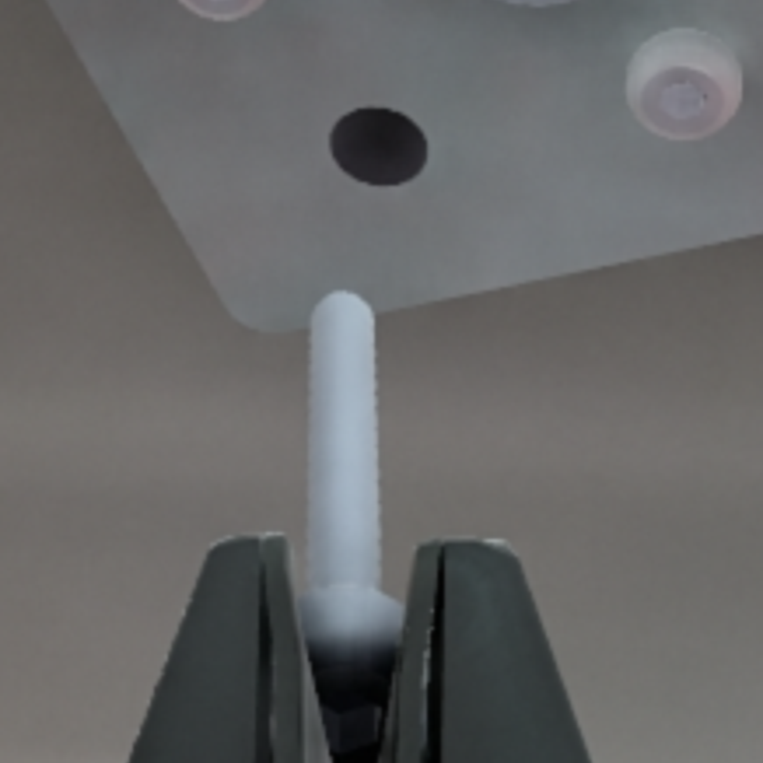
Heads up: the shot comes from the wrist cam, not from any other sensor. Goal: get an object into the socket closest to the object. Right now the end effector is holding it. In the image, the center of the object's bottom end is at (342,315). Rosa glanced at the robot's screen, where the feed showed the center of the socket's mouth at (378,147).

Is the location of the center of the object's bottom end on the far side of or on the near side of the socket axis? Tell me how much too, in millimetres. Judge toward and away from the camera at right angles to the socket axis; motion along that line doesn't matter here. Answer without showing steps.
2.0 mm to the near side
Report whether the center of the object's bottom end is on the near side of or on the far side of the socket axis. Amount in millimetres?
2.0 mm to the near side
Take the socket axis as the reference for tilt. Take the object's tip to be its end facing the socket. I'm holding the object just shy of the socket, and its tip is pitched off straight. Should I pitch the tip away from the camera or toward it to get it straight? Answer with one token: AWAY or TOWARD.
TOWARD
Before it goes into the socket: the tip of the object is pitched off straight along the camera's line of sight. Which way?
Away from the lens
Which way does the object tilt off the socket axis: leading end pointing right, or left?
Left
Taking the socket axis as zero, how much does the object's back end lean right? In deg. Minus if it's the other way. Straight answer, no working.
5
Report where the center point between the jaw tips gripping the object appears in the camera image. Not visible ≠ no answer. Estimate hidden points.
(344,650)
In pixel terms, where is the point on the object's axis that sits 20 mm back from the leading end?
(343,494)
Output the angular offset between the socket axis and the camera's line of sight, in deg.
39
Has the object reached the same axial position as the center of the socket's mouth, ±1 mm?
No
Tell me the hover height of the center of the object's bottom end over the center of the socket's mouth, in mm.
17.2
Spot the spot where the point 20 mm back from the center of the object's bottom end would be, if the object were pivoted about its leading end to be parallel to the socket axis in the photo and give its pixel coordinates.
(283,585)
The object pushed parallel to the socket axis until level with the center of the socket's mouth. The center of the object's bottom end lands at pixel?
(384,121)
